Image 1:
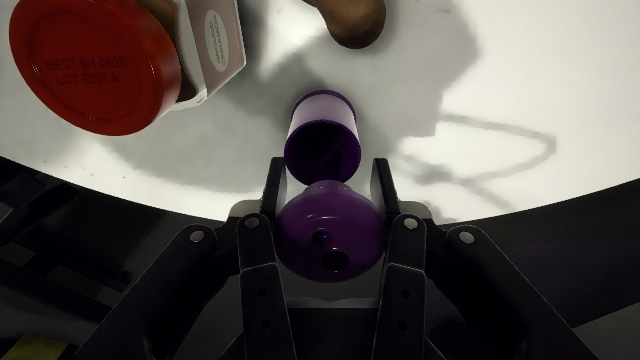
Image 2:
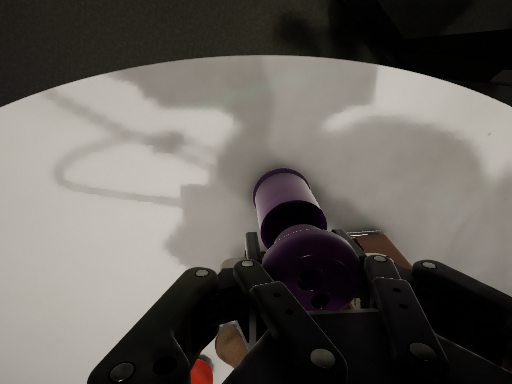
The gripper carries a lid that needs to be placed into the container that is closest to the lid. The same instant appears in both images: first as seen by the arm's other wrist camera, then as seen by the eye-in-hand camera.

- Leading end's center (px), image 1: [328, 206]
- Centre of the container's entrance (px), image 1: [322, 156]
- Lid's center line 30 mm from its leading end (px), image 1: [330, 252]
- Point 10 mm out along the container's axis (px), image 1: [322, 165]
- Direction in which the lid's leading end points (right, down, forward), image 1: [0.00, -0.53, 0.85]
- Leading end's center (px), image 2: [300, 248]
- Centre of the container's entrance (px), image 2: [294, 230]
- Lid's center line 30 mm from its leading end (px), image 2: [314, 289]
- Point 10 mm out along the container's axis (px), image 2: [297, 239]
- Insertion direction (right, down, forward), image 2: [-0.07, -0.41, 0.91]
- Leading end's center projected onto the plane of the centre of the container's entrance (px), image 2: [289, 217]
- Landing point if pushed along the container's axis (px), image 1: [328, 171]
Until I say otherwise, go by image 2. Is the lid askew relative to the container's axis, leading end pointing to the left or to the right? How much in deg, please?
Right, 1°
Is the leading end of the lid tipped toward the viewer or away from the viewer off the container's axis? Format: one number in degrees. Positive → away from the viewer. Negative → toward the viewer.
1
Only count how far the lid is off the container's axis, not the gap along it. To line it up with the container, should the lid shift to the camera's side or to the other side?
the other side
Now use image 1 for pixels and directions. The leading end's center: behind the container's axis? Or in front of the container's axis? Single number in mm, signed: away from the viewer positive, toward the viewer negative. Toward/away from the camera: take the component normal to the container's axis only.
9.5
